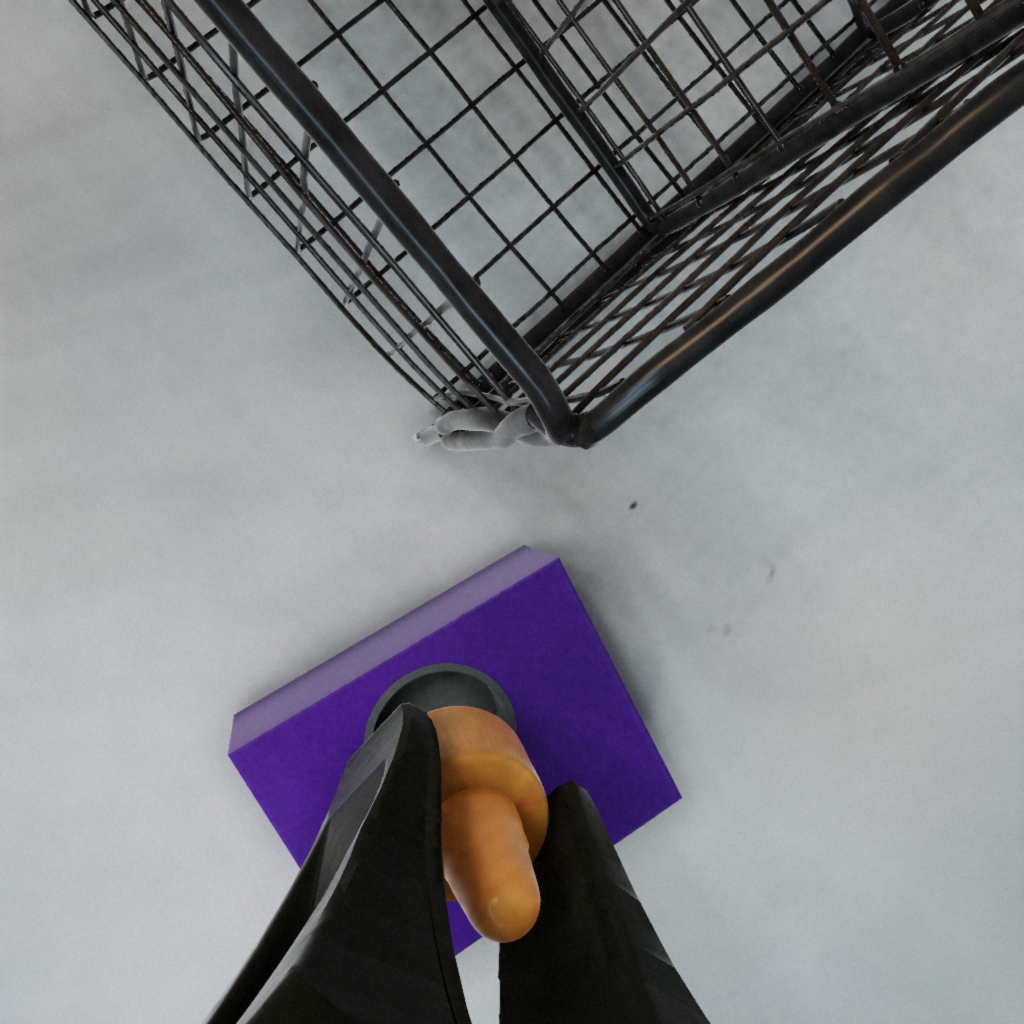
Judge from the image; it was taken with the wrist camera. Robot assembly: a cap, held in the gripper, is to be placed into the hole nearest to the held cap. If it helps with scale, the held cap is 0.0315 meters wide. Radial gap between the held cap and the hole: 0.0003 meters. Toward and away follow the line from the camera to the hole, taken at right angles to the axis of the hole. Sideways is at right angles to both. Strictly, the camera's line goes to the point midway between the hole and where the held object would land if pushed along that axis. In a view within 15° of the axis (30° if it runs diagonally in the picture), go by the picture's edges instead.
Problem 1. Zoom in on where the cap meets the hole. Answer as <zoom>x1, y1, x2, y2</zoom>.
<zoom>250, 580, 680, 1010</zoom>
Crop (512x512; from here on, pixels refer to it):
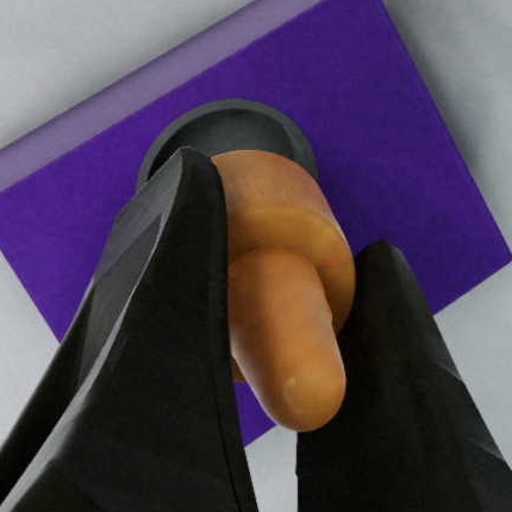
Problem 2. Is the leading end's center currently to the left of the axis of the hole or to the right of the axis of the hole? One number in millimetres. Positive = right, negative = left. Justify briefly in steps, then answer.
Leading end at (239, 235), hole at (229, 190)
Gap along the axis ≈ 20.9 mm
Pushed straight in, it lands at (217, 194)
Its miss has a component of 11.9 px left
Scale that way ≈ 5.33 px/mm
Offset = 11.9 / 5.33 = 2.2 mm
Answer: -2.2
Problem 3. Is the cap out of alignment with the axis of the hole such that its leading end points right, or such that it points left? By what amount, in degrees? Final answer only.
3° right
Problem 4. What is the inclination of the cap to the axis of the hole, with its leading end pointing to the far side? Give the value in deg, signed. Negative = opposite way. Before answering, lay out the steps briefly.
If it were straight, the cap would be seen about 25° from end-on
It's seen about 30° from end-on
Its rear end leans 30 - 25 = 5° to the far side, so its leading end points to the near side
Answer: -5
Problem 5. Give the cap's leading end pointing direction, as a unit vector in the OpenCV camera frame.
[-0.27, -0.17, 0.95]
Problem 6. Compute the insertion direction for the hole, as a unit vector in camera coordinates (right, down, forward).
[-0.28, -0.07, 0.96]
